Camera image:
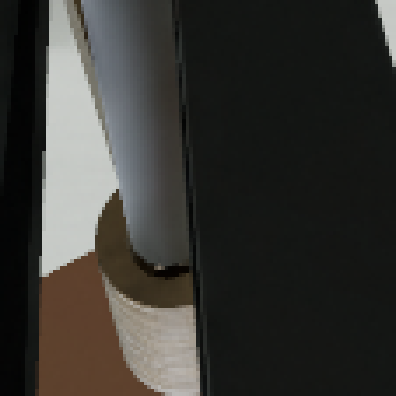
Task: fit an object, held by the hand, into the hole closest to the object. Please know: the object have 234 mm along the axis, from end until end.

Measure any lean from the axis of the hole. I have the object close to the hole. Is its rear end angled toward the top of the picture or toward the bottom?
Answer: Bottom
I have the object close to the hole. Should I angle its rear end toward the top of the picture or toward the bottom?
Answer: Top
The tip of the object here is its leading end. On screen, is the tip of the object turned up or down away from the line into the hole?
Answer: up
